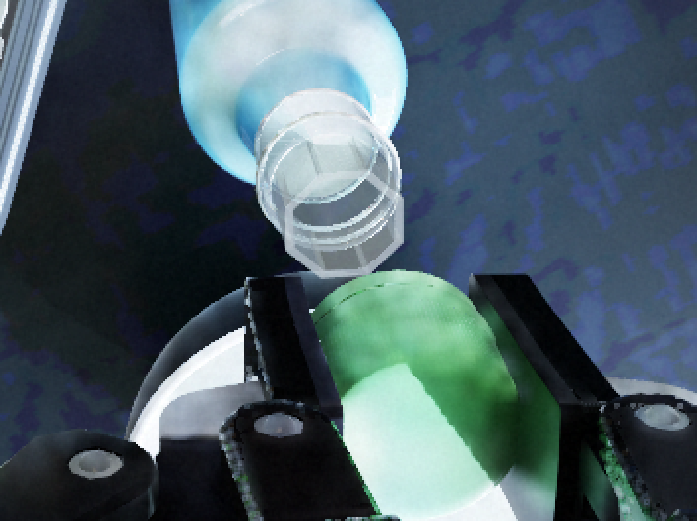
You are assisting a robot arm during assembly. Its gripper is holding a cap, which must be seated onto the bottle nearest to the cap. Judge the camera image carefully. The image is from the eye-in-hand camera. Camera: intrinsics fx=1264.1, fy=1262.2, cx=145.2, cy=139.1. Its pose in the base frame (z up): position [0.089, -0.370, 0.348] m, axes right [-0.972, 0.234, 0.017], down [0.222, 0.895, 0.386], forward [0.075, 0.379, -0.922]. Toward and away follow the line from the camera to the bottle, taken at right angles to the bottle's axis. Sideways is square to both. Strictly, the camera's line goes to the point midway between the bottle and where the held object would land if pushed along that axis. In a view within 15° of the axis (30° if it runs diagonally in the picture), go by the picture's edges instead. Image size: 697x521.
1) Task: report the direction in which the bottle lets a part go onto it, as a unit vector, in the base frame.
[0.00, 0.00, -1.00]

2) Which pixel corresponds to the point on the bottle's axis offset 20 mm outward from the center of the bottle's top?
(366,284)

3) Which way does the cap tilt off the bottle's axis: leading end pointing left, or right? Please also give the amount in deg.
right, 1°

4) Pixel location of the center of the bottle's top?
(344,225)

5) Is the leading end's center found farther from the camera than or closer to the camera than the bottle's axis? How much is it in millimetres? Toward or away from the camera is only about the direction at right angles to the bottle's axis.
closer, 3.6 mm

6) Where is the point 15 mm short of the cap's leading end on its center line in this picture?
(414,422)

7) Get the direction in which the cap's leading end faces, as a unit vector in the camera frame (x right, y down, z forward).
[-0.01, -0.40, 0.91]

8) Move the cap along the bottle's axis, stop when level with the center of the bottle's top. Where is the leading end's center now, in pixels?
(337,206)

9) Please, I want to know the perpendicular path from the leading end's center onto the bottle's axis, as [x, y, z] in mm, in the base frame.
[-0.5, 3.6, 0.0]
